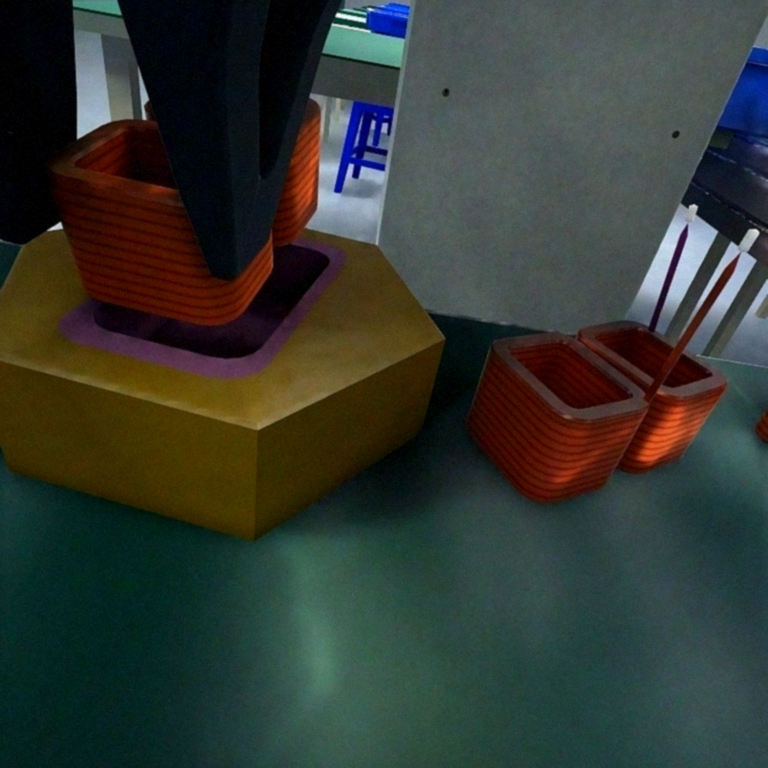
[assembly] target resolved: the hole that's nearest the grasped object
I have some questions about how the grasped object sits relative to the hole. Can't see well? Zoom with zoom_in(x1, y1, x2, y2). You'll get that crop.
zoom_in(20, 50, 430, 460)
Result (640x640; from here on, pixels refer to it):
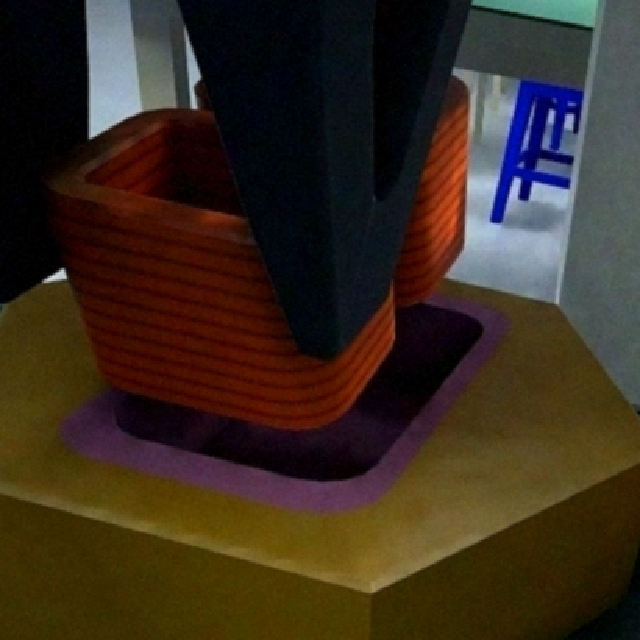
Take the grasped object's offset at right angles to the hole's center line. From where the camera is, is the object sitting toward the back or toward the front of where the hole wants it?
back
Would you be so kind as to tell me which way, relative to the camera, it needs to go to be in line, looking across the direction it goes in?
Toward the camera
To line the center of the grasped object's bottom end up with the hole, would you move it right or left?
Right
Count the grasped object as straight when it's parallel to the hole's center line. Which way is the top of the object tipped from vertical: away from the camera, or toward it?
toward
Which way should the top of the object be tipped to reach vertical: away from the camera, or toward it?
away
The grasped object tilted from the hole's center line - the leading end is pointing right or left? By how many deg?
Right, 4 deg
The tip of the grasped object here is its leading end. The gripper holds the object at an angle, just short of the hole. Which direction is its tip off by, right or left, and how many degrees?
Right, 4 degrees
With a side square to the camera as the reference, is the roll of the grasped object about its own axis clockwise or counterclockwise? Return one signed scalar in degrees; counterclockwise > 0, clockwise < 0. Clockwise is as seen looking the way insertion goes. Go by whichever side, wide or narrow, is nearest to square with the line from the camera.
-29
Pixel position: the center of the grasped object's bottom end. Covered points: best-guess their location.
(305, 297)
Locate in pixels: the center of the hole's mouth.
(326, 362)
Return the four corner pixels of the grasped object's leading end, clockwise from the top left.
(73, 381), (291, 193), (475, 235), (326, 445)
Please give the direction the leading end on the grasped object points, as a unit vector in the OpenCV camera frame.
[-0.12, 0.70, 0.70]
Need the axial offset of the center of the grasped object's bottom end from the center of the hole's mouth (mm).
7.4 mm
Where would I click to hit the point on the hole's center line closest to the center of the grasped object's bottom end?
(326, 310)
